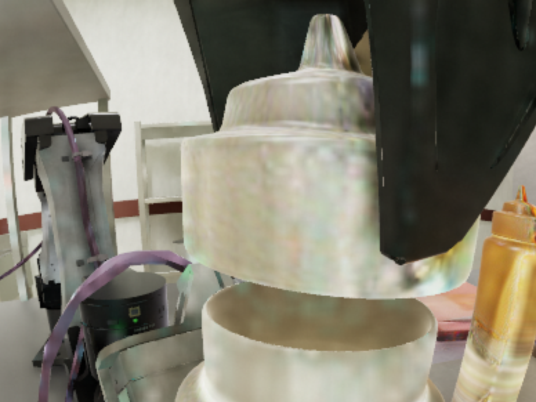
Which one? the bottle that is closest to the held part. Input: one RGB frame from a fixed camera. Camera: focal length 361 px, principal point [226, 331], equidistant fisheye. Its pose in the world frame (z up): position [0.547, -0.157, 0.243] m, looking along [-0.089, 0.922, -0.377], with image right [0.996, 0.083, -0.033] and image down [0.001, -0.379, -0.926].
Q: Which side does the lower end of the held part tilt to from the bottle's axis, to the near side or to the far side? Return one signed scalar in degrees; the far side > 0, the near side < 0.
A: 7
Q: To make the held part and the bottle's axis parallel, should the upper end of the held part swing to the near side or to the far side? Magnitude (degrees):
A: far side, 7 degrees
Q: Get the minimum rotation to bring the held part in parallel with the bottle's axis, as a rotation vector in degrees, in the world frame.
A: [-8, -1, 0]
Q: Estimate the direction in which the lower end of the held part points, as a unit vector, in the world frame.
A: [-0.02, 0.13, -0.99]
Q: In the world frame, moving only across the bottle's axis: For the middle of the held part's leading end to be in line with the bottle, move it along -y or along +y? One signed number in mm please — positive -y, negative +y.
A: -2
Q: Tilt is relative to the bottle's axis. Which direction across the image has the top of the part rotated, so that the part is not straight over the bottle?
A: Right
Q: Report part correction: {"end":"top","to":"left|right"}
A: {"end":"top","to":"left"}
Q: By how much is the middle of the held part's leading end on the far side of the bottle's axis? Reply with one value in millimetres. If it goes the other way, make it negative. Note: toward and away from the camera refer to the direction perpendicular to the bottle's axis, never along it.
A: -2
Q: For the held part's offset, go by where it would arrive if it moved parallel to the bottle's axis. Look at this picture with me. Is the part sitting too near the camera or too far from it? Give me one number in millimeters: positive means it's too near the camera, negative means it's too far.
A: +2 mm
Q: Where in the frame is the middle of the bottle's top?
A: [320, 302]
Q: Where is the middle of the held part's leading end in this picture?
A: [328, 241]
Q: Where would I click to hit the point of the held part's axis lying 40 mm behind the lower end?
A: [333, 47]
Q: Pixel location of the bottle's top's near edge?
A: [315, 353]
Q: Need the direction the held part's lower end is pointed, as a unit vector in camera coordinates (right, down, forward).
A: [0.02, 0.87, 0.50]
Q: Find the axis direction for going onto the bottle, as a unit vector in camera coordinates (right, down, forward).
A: [0.03, 0.93, 0.38]
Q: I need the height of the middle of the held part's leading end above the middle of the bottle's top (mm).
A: 14 mm
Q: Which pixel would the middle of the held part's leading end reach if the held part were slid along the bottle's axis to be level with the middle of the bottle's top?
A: [325, 305]
